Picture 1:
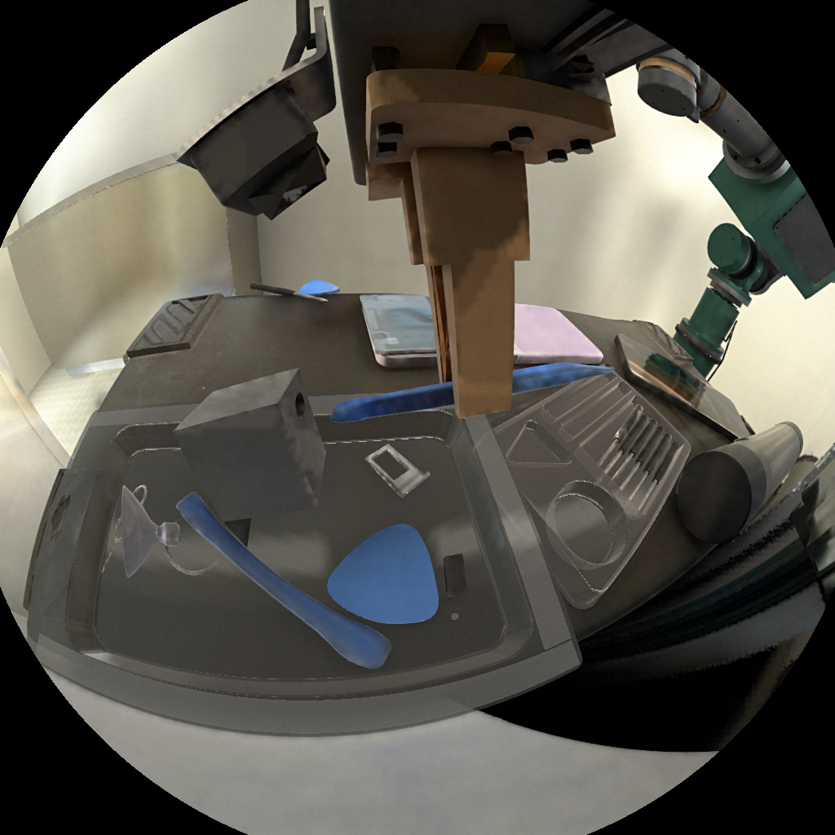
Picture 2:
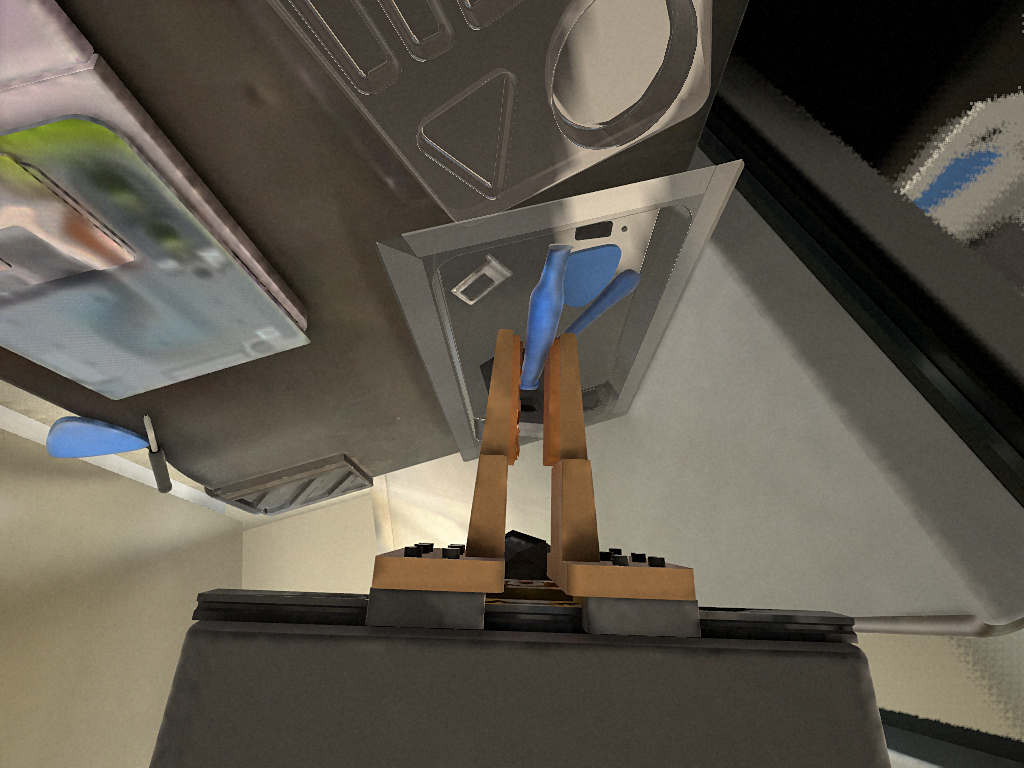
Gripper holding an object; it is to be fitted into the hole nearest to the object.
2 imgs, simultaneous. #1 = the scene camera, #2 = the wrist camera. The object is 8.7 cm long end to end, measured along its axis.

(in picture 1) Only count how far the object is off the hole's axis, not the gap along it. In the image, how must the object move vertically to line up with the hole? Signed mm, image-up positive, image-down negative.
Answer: +4.0 mm

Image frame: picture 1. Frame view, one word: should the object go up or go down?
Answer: up

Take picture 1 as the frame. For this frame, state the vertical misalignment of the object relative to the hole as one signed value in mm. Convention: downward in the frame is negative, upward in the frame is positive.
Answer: -4.0 mm

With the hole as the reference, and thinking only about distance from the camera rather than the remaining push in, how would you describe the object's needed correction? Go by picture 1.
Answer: Closer to the camera

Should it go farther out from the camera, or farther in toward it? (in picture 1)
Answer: Farther in toward the camera, 2.6 mm.

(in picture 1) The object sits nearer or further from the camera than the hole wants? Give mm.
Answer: Further, 2.6 mm.
